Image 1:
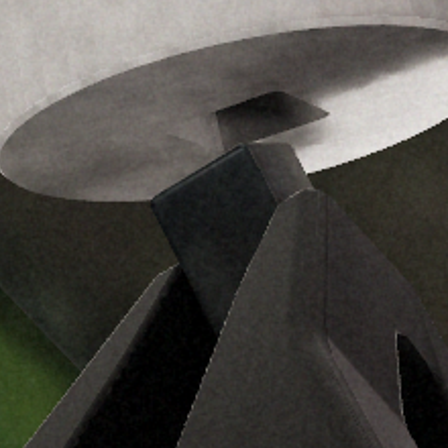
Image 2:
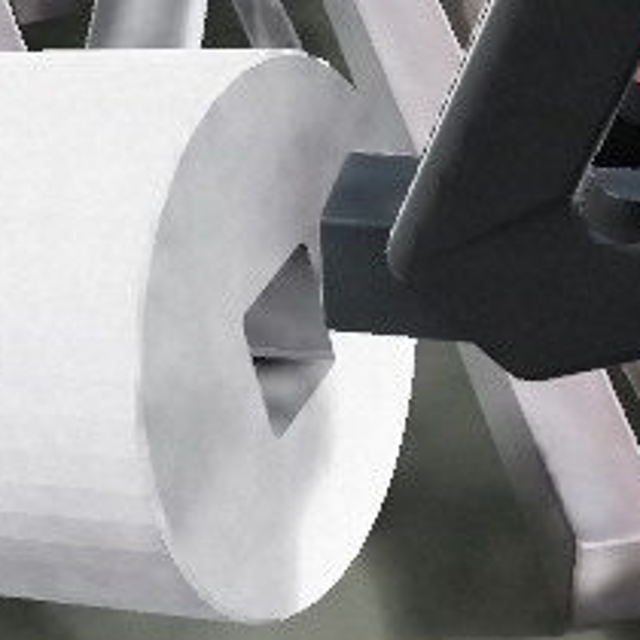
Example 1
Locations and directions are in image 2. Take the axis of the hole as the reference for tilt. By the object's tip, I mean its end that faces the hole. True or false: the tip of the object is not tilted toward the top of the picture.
False
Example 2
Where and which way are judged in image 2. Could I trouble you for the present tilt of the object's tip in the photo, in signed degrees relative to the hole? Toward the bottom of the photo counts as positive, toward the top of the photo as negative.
-2°
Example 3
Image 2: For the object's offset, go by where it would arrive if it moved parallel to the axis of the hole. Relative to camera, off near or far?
Near
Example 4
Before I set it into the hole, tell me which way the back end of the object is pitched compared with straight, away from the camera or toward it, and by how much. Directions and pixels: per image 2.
Away from the camera by 16°
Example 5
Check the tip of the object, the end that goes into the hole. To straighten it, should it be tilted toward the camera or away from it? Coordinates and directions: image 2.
Away from it
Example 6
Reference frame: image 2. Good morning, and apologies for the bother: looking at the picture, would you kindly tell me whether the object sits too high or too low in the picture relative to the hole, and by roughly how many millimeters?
Too high, by 7.5 mm
